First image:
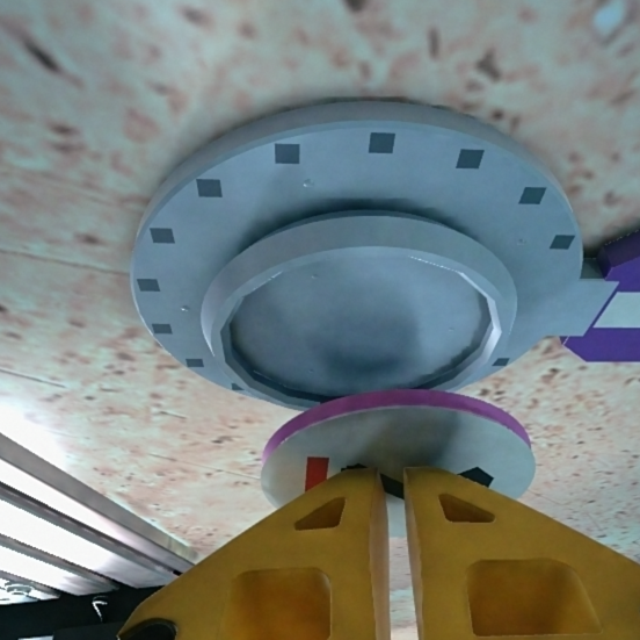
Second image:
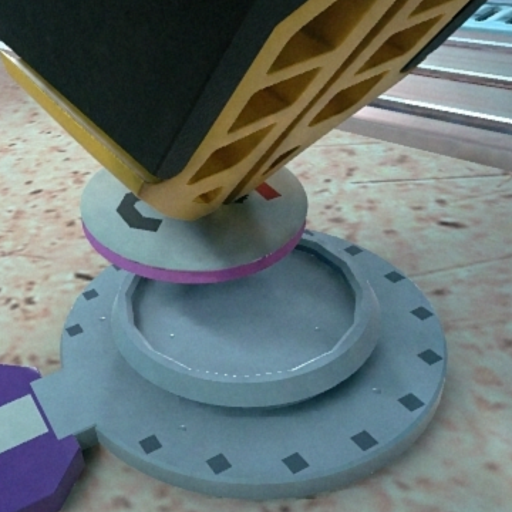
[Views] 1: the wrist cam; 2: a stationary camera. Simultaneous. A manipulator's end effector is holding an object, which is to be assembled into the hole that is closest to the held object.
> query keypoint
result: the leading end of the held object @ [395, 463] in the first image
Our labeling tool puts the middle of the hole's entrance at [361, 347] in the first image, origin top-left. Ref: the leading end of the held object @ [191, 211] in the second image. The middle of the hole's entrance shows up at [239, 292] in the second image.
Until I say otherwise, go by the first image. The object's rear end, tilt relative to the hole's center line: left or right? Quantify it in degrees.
Left, 1°
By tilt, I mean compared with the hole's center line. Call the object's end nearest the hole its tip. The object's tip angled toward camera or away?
away
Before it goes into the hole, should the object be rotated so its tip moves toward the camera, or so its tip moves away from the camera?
It should be rotated so its tip moves toward the camera.
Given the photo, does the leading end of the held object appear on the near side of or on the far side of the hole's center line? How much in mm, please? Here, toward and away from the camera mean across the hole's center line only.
Far side, 7.7 mm
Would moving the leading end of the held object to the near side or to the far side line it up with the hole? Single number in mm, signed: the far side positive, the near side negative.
-7.7
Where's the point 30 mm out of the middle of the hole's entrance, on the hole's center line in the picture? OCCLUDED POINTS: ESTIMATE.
[375, 546]
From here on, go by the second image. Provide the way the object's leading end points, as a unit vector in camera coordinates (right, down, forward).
[0.08, 0.79, 0.61]
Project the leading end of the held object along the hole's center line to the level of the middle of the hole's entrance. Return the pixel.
[197, 282]
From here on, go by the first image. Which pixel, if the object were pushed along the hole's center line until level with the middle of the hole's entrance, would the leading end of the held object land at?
[386, 370]
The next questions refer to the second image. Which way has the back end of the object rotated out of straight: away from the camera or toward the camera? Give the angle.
Toward the camera, 4°
